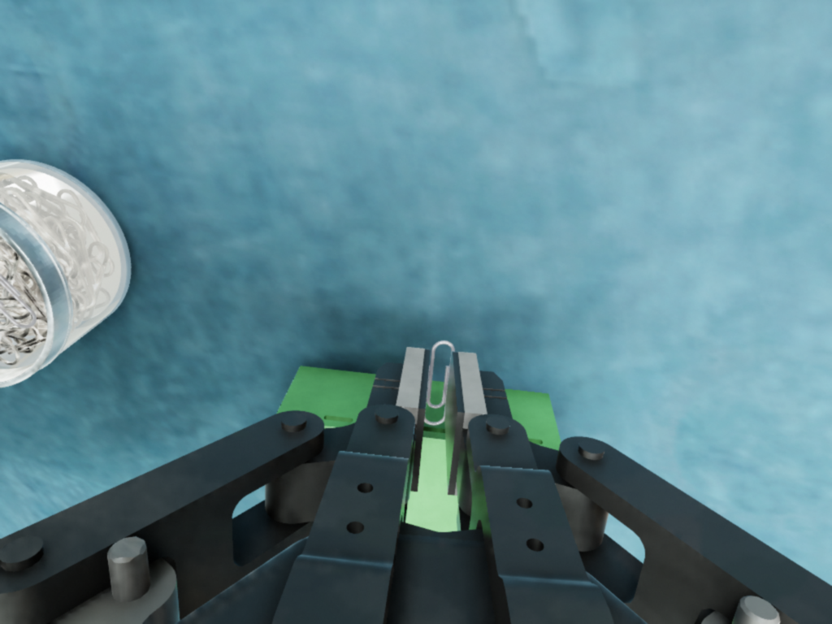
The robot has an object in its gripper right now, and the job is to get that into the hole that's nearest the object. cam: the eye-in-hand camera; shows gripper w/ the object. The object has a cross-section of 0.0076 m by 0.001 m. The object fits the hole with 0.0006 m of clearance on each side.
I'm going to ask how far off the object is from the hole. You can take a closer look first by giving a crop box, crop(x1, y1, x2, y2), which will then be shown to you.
crop(360, 340, 490, 470)
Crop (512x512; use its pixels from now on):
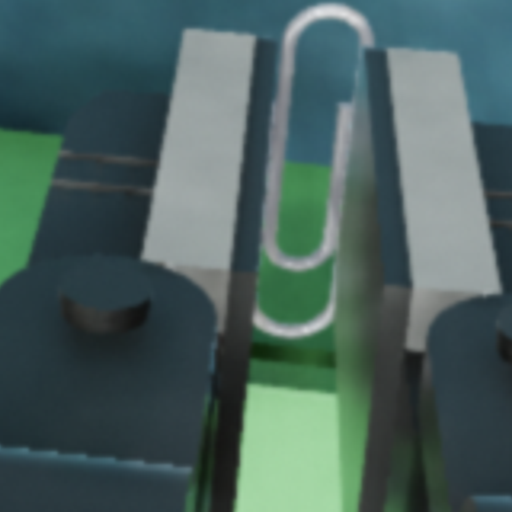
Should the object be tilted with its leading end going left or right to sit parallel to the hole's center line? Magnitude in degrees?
left, 0.7 deg
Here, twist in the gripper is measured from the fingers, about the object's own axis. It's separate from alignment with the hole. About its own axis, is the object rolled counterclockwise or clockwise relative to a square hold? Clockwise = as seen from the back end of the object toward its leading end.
counterclockwise
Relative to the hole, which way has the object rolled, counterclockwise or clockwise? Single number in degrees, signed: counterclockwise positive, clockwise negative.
7.7
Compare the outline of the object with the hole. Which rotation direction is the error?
Counterclockwise
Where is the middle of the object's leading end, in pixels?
(289, 336)
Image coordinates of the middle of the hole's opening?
(287, 354)
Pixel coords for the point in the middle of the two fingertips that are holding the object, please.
(305, 207)
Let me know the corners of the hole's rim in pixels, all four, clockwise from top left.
(231, 339), (344, 352), (343, 369), (229, 356)
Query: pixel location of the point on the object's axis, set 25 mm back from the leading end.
(320, 52)
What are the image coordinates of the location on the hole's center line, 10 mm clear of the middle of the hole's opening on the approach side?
(300, 245)
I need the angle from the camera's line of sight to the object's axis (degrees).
53.1 deg
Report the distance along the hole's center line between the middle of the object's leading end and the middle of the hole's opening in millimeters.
1.5 mm
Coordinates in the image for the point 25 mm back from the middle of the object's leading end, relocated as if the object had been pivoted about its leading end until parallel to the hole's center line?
(324, 51)
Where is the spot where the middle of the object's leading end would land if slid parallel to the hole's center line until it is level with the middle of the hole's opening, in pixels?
(287, 352)
